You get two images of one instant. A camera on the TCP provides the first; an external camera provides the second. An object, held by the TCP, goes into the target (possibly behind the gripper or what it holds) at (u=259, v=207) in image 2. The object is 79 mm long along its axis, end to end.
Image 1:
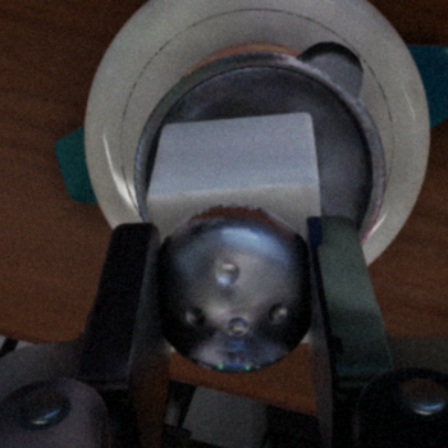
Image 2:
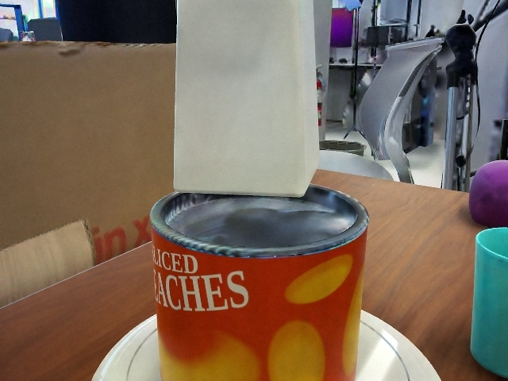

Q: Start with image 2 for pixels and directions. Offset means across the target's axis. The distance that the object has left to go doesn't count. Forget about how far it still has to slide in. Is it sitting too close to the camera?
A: Yes

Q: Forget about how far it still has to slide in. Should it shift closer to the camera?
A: No

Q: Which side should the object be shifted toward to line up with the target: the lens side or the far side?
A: the far side

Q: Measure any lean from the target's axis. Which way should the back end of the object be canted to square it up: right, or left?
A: It should be canted right.

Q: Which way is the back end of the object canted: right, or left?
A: It's canted left.

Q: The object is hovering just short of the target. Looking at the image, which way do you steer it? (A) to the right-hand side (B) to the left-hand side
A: A

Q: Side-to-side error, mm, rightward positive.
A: -1.9 mm

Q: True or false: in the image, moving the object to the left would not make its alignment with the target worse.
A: False
